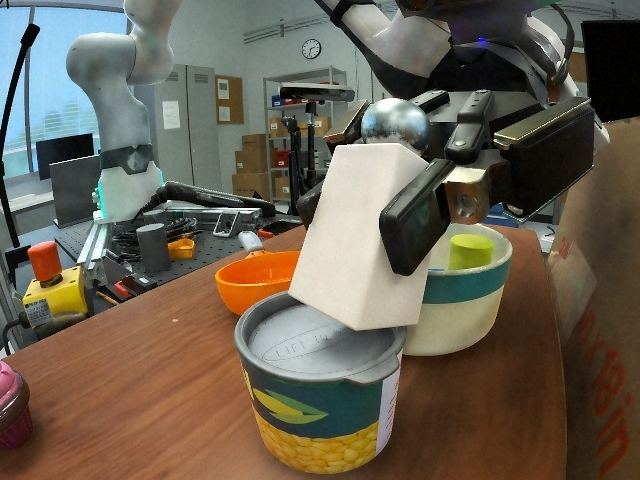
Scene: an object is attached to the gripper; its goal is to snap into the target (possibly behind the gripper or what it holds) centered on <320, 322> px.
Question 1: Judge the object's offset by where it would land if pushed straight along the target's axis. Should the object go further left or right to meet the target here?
left
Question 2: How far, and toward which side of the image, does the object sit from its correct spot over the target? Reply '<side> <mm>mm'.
right 12.2mm
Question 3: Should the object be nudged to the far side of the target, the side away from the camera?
Yes
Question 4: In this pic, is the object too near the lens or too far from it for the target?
Too near
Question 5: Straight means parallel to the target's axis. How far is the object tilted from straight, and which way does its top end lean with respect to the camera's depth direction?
16.3 degrees, top end away from the camera
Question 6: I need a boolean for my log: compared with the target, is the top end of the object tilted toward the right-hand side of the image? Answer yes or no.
yes
